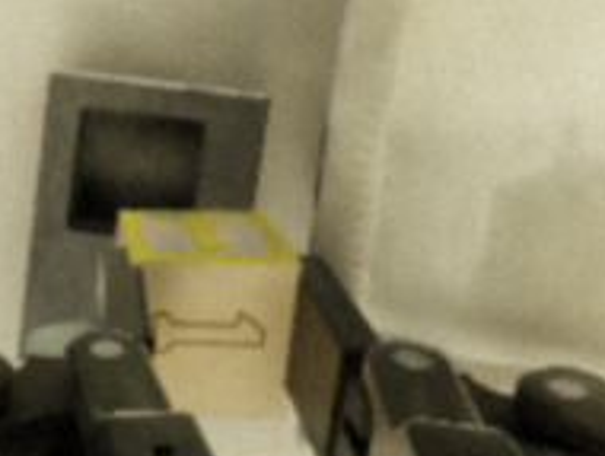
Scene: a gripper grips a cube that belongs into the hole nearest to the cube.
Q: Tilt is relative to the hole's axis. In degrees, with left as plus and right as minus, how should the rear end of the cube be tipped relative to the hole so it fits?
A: +9°

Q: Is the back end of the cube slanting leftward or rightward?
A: It slants rightward.

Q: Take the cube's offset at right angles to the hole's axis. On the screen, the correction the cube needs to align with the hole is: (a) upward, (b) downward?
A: (a) upward

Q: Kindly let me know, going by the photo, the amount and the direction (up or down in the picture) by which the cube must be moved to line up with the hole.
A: Up, 16 mm

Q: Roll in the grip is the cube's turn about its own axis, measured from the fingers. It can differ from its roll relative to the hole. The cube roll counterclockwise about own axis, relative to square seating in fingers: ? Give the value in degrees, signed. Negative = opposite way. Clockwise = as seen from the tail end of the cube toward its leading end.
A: 1

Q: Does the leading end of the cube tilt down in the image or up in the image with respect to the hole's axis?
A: Up

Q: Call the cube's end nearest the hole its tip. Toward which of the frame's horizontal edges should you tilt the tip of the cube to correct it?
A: Toward the bottom edge

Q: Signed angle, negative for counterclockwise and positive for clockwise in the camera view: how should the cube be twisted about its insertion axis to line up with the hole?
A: 5°

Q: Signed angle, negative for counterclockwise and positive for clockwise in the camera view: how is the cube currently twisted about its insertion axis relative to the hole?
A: -5°

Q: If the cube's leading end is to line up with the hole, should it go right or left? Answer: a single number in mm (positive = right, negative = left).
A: -14
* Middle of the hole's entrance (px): (134, 176)
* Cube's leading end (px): (187, 279)
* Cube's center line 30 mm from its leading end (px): (208, 342)
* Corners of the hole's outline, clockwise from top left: (80, 105), (206, 121), (188, 248), (65, 229)
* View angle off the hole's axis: 9°
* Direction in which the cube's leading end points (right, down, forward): [0.00, -0.29, 0.96]
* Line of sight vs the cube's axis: 23°
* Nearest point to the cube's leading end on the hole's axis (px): (119, 199)
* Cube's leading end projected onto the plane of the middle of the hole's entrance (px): (191, 244)
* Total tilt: 12°
